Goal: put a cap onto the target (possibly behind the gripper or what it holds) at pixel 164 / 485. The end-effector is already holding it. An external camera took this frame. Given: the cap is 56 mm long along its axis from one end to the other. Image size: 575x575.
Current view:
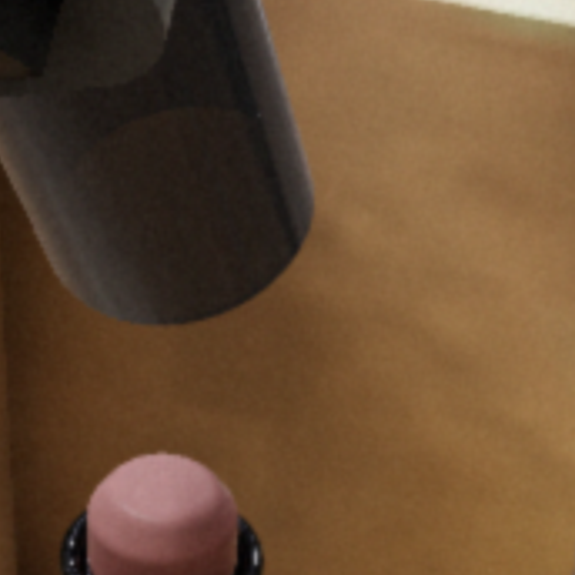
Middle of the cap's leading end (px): [179, 211]
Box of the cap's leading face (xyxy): [46, 104, 314, 325]
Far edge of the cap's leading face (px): [171, 106]
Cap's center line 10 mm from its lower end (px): [141, 112]
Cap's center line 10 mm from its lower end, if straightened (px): [185, 77]
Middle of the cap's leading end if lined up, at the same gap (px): [175, 215]
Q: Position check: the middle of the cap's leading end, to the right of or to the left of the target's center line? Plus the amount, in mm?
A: 0.3 mm right
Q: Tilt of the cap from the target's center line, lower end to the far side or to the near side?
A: Far side
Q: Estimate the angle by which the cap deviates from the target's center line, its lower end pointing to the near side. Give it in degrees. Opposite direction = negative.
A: -20
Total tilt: 25 deg
